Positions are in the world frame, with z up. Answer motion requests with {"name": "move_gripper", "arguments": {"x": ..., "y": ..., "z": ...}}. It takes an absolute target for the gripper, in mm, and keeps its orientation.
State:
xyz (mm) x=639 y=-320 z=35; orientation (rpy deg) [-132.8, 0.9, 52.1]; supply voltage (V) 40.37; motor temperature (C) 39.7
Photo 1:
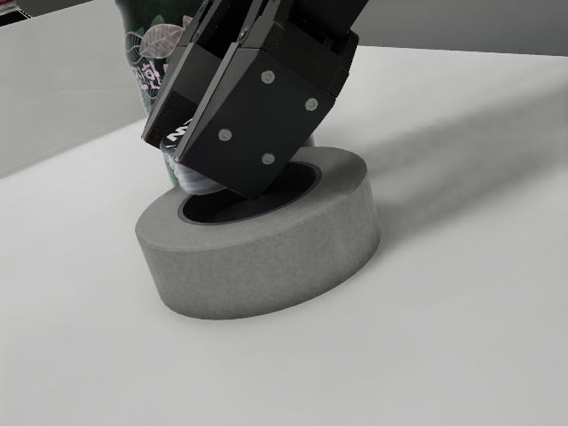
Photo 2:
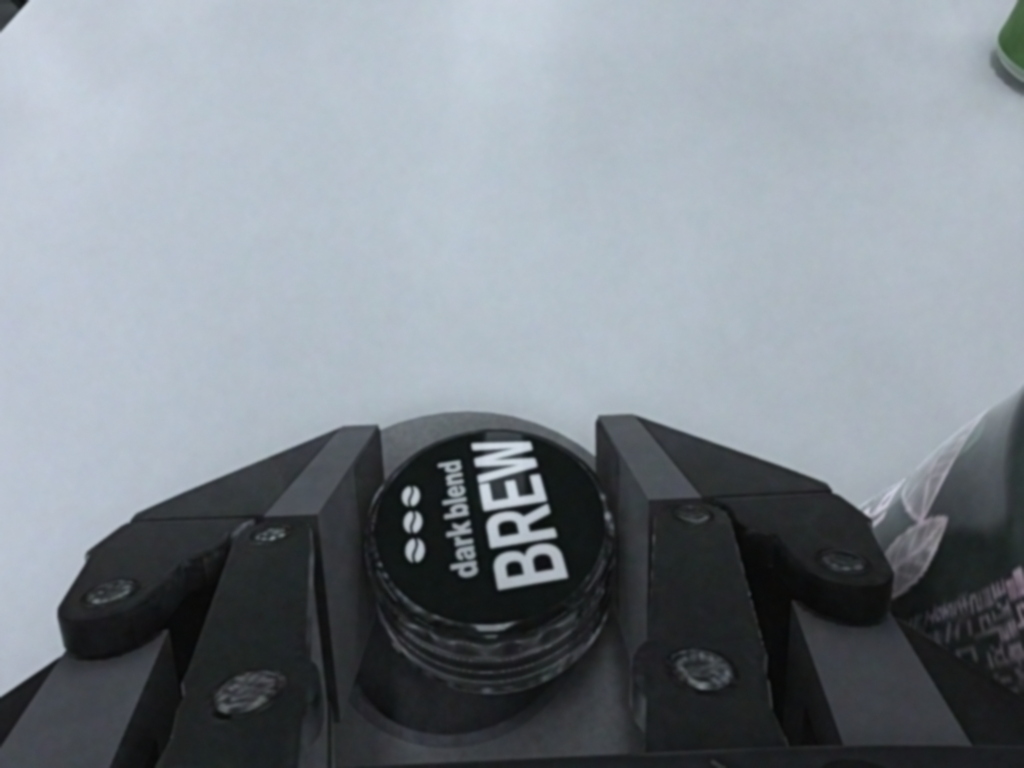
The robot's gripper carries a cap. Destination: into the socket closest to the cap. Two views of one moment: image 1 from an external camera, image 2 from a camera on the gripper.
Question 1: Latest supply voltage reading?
40.37 V
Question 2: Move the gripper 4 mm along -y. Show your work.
Now at x=639 y=-320 z=35
Move by x=0 y=-4 z=0
x: 639 + 0 = 639
y: -320 - 4 = -324
z: 35 + 0 = 35
So: {"name": "move_gripper", "arguments": {"x": 639, "y": -324, "z": 35}}
